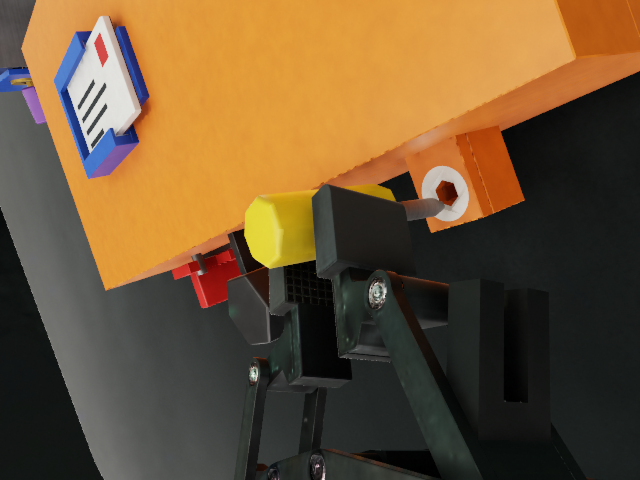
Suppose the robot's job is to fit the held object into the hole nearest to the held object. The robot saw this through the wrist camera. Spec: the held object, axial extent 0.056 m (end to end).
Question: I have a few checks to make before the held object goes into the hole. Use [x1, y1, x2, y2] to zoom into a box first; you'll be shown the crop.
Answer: [390, 140, 490, 240]
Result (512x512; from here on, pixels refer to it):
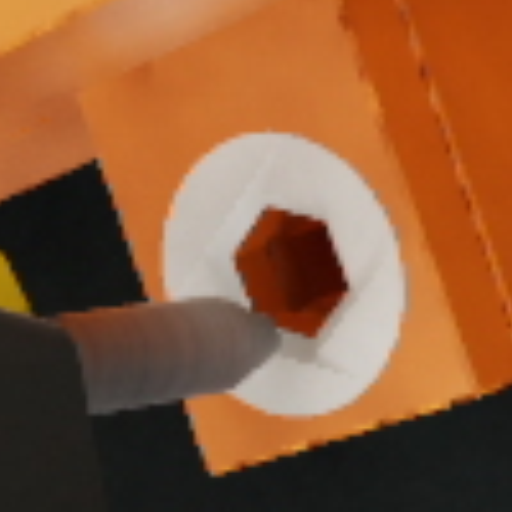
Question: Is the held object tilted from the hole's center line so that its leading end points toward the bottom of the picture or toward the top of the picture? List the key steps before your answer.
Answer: Leading end at (265, 336)
10 mm back along its center line: (132, 356)
If it were straight, that would be at (143, 381)
The difference has a component of 26.8 px toward the top of the picture
At about 20.26 px/mm, that's 26.8 / 20.26 = 1.3 mm
Its rear end leans asin(1.3 / 10) = 7° that way, so its leading end points toward the bottom of the picture
So: Down
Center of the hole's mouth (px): (278, 276)
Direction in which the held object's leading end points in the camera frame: [0.79, -0.13, 0.59]
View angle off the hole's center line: 38°
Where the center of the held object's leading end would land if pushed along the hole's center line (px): (289, 328)
